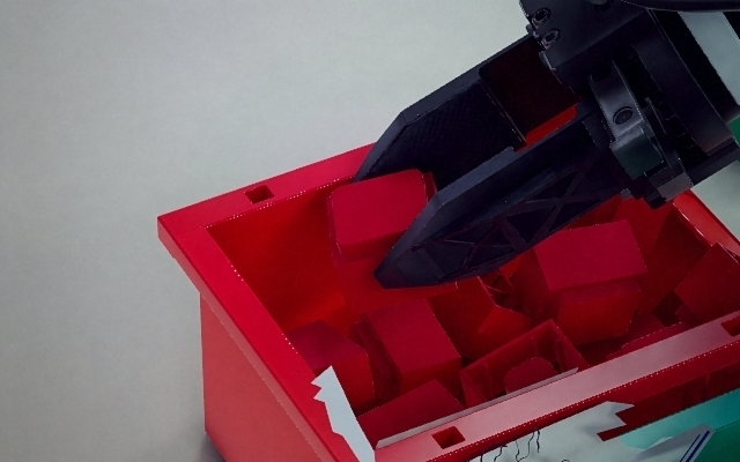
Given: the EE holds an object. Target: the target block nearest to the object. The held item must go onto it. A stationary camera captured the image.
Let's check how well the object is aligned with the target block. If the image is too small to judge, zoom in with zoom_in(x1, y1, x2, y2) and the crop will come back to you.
zoom_in(230, 130, 520, 420)
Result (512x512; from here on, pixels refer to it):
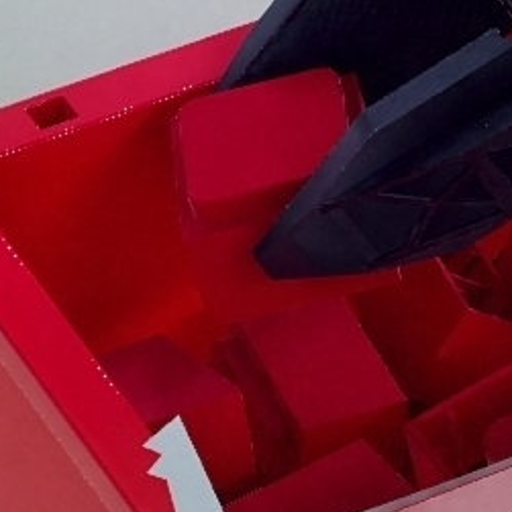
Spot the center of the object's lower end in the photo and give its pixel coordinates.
[297, 242]
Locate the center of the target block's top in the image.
[317, 353]
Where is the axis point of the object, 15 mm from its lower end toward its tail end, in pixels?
[275, 173]
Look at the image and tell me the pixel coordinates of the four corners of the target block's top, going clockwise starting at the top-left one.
[227, 307], [333, 278], [409, 400], [300, 431]
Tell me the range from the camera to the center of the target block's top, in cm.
84.0 cm
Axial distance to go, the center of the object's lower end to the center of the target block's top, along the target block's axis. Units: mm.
25 mm
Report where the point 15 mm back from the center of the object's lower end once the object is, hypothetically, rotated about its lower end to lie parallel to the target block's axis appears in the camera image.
[299, 172]
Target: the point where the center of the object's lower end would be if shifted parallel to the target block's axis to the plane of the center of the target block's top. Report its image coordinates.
[294, 355]
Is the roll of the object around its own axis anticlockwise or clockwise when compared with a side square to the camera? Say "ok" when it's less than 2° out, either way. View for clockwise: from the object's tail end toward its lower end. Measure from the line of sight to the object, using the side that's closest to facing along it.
clockwise
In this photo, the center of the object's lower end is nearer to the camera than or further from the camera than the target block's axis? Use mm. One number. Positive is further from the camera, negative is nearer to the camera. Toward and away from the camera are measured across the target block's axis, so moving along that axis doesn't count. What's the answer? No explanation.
-1
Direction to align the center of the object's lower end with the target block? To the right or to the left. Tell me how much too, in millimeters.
4 mm right
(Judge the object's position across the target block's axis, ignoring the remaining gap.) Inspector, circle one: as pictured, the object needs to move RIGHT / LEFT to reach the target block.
Right
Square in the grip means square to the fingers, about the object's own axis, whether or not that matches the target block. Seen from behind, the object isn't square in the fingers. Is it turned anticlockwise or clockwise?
clockwise
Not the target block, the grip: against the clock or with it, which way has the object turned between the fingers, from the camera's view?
with
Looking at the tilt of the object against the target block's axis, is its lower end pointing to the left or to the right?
right
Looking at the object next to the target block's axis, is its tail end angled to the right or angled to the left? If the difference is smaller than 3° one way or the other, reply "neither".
left
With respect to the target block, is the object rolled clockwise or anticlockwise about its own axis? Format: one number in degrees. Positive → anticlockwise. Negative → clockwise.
-17
